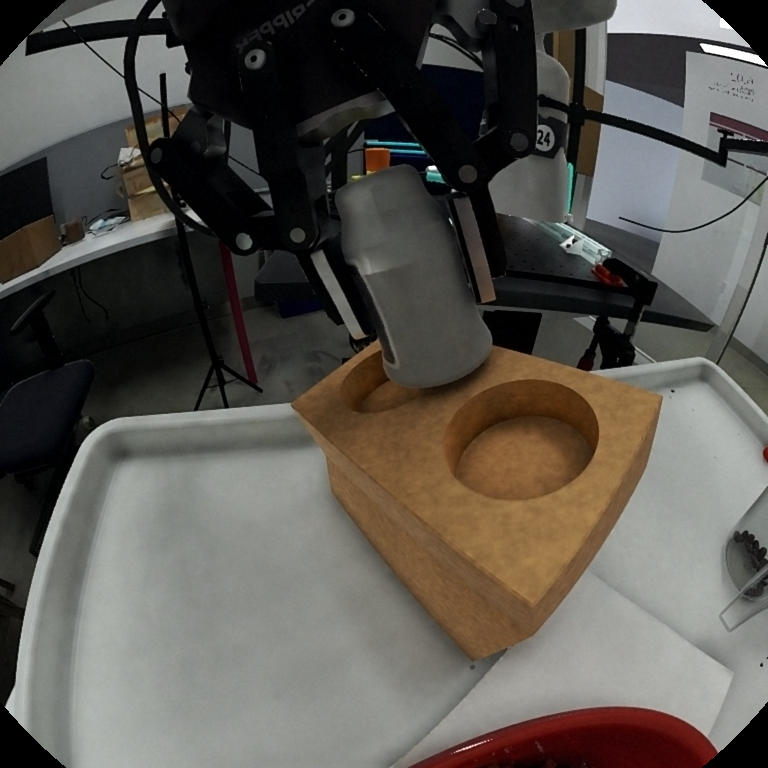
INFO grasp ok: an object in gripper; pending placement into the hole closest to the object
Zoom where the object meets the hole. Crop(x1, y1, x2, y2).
crop(190, 140, 630, 580)
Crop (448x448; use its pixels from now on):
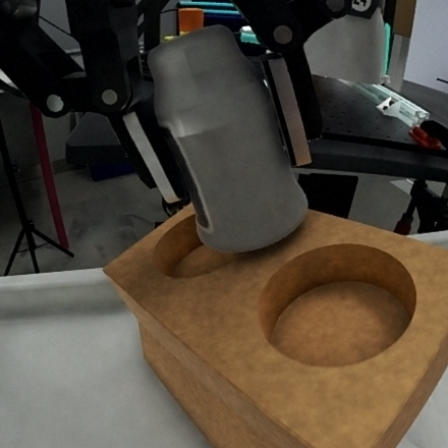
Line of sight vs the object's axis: 59.3°
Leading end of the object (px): (252, 216)
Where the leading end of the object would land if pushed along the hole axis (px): (255, 225)

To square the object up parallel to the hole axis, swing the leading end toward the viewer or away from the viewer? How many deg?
Away, 0.2°
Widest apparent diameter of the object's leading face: 113 px
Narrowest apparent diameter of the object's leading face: 59 px

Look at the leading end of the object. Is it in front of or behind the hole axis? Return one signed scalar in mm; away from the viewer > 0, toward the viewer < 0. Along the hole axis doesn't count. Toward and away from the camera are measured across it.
-6.0
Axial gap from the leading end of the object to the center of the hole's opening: 4.4 mm

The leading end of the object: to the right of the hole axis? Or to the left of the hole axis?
Right

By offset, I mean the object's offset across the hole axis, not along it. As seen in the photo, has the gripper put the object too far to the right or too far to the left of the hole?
It has put it too far to the right.
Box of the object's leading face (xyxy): [199, 187, 308, 253]
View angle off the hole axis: 58.7°
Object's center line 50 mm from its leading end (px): (207, 93)
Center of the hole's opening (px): (203, 238)
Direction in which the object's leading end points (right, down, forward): [0.35, 0.77, 0.53]

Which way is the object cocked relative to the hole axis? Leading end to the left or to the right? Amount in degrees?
Left, 0.6°
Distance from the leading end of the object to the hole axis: 22.0 mm
